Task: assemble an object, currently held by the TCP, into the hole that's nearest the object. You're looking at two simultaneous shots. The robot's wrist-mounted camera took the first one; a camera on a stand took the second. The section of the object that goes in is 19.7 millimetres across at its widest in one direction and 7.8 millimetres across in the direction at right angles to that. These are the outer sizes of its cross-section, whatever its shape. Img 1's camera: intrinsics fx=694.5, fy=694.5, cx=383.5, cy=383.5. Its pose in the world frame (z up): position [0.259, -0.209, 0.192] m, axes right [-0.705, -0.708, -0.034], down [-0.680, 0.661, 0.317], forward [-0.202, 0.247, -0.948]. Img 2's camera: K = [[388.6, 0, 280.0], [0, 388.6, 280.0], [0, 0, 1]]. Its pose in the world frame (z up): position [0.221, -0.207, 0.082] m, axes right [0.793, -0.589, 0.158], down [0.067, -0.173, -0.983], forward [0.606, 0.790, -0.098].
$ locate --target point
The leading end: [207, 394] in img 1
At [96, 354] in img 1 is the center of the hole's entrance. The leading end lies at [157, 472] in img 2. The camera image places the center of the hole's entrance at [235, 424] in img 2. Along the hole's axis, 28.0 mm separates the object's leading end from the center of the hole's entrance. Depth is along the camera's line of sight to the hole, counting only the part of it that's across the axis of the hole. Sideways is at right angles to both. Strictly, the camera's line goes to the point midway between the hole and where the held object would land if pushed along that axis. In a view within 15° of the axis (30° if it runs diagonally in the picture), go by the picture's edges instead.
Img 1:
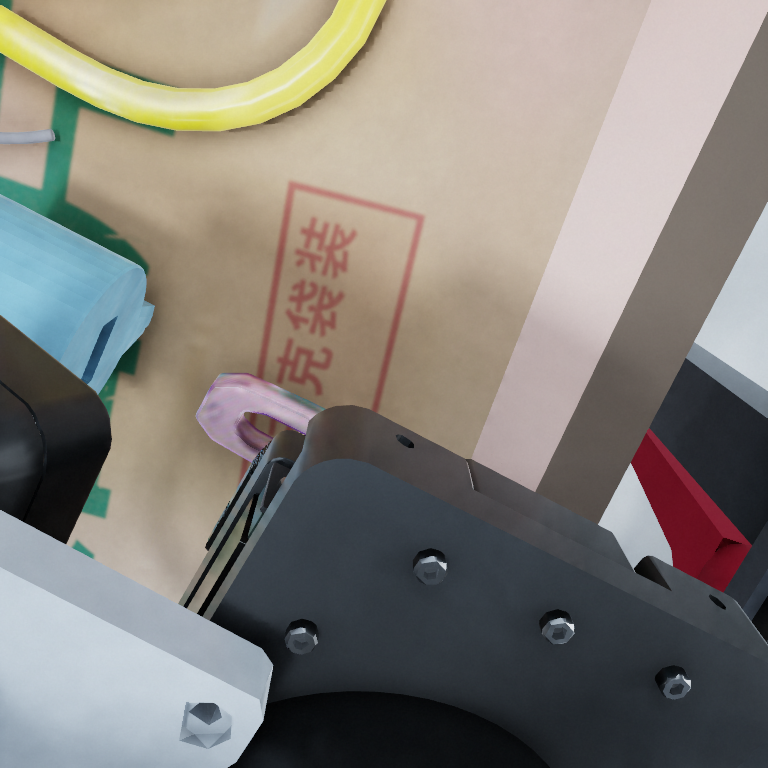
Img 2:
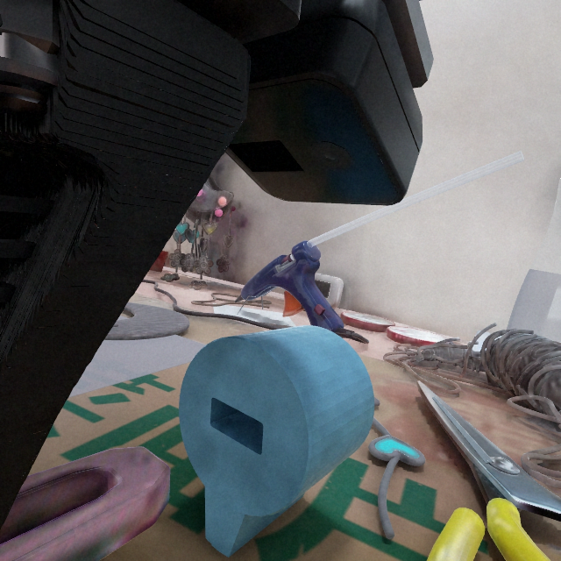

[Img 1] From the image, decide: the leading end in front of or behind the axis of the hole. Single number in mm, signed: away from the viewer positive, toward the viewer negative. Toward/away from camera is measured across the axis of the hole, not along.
-1
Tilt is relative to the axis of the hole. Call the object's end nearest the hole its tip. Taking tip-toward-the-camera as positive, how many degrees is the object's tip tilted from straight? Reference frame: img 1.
2 degrees
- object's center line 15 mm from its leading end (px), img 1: [260, 422]
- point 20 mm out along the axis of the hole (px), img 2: [177, 449]
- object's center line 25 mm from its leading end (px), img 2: [24, 532]
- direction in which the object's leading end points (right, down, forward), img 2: [0.61, -0.01, 0.79]
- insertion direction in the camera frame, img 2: [0.58, 0.01, 0.81]
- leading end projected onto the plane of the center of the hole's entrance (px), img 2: [243, 432]
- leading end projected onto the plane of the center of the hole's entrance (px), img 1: [102, 342]
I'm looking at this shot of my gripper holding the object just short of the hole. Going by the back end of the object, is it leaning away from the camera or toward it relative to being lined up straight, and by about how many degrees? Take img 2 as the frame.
Away from the camera, 2°
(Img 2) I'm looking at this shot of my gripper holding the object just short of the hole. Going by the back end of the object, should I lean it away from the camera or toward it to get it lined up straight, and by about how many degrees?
Toward the camera, 2°
